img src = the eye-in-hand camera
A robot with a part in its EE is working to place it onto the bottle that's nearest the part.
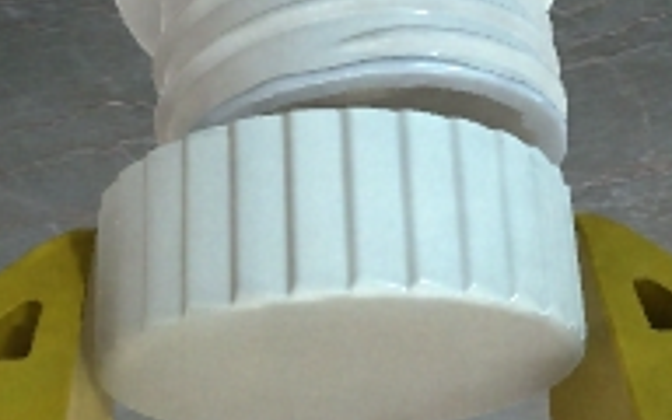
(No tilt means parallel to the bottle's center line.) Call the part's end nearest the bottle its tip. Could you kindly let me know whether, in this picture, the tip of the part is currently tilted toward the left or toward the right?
The tip is tilted toward the right.
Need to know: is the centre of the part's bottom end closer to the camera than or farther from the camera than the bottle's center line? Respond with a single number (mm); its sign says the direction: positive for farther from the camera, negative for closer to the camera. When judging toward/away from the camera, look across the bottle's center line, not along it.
3
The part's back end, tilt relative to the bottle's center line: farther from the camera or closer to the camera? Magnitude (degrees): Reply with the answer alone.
Farther, 0.2°
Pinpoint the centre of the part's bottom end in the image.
(338, 220)
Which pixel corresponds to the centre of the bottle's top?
(369, 177)
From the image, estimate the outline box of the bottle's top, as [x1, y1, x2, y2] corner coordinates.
[164, 71, 569, 256]
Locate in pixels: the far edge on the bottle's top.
(376, 254)
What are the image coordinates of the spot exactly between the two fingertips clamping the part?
(337, 239)
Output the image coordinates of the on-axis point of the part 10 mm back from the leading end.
(343, 325)
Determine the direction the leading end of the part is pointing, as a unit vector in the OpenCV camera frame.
[-0.08, -0.91, 0.41]
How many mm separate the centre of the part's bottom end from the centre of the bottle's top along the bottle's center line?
3 mm
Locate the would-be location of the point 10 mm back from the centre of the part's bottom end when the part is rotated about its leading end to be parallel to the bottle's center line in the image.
(350, 324)
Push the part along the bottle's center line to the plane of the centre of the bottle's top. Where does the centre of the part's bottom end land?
(335, 195)
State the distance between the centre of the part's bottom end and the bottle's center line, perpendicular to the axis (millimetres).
4 mm
